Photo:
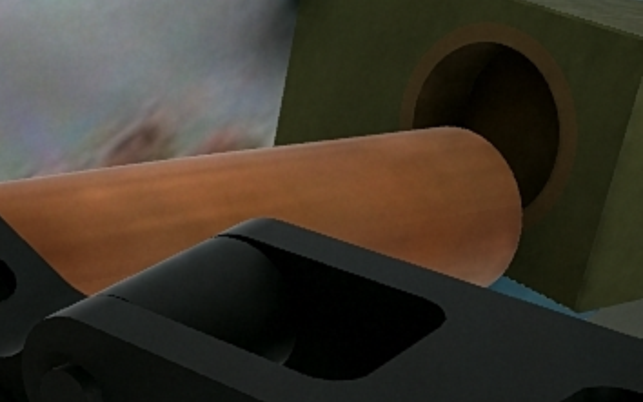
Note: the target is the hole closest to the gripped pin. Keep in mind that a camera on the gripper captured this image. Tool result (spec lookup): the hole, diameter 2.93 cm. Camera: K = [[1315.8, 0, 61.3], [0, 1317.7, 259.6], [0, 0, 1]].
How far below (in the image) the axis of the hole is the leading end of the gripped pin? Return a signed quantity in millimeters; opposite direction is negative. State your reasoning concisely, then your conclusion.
Leading end at (457, 209), hole at (481, 131)
Gap along the axis ≈ 15.2 mm
Pushed straight in, it lands at (523, 198)
Its miss has a component of 72.0 px toward the bottom of the picture
Scale that way ≈ 6.27 px/mm
Offset = 72.0 / 6.27 = 11.5 mm
Final answer: 11.5
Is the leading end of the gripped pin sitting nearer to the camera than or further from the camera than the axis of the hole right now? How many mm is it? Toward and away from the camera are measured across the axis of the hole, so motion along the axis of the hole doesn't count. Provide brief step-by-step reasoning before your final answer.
Leading end at (457, 209), hole at (481, 131)
Gap along the axis ≈ 15.2 mm
Pushed straight in, it lands at (523, 198)
Its miss has a component of 33.4 px nearer to the camera
Scale that way ≈ 5.09 px/mm
Offset = 33.4 / 5.09 = 6.6 mm
Final answer: nearer, 6.6 mm
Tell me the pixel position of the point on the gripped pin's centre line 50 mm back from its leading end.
(200, 254)
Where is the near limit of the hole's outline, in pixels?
(558, 119)
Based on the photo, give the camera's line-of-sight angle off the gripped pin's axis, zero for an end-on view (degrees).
41°
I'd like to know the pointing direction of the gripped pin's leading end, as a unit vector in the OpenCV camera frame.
[0.84, -0.14, 0.53]
